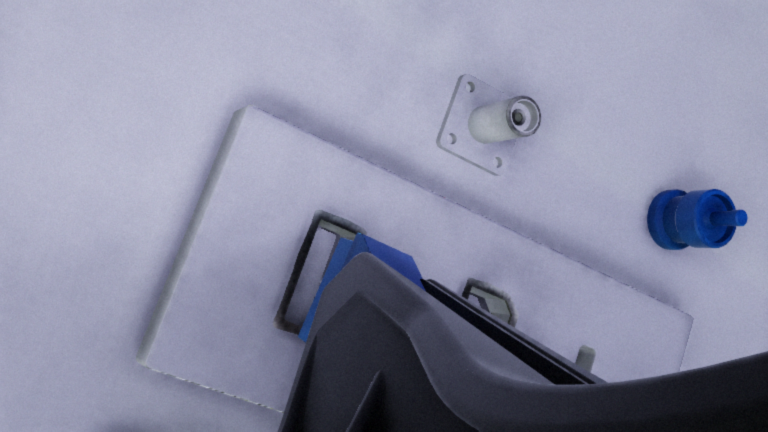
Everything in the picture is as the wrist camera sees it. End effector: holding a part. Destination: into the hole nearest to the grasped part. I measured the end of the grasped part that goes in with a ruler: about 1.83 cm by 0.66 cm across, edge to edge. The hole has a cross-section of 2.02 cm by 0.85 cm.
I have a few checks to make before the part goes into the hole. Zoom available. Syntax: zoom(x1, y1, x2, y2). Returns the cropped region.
zoom(190, 180, 410, 400)
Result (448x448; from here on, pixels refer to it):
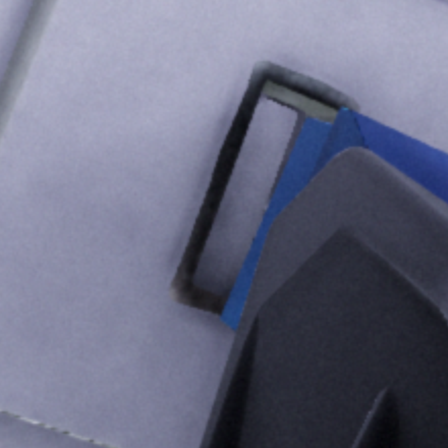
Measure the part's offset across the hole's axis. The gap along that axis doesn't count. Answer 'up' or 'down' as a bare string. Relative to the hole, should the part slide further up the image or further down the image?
up
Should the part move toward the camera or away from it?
away
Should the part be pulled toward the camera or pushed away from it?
pushed
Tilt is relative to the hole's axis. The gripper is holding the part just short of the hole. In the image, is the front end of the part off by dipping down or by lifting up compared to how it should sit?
up
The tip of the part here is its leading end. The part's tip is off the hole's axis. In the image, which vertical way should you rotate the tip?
Down
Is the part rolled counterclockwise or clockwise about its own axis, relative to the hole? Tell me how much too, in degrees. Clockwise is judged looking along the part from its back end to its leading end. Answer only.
1° clockwise
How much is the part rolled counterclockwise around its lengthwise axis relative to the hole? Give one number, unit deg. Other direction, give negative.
-1
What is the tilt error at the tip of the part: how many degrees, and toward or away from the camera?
3° away from the camera
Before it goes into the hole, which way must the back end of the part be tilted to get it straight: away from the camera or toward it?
The back end must be tilted 3° away from the camera.
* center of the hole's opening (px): (268, 196)
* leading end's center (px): (297, 231)
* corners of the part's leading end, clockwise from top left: (307, 115), (374, 145), (287, 346), (218, 319)
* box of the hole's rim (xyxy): [189, 76, 343, 315]
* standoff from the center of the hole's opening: 15.6 mm
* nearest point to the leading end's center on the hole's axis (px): (338, 201)
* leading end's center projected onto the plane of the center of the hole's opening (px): (230, 223)
